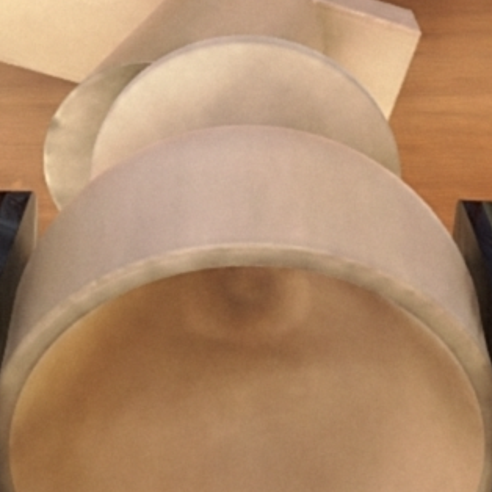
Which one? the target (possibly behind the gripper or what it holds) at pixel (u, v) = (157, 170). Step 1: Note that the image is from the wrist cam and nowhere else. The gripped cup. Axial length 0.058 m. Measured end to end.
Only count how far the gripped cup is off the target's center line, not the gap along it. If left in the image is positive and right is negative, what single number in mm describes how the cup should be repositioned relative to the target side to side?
+12 mm
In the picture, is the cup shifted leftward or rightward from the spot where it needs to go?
It's shifted rightward.
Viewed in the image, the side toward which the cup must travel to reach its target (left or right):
Left
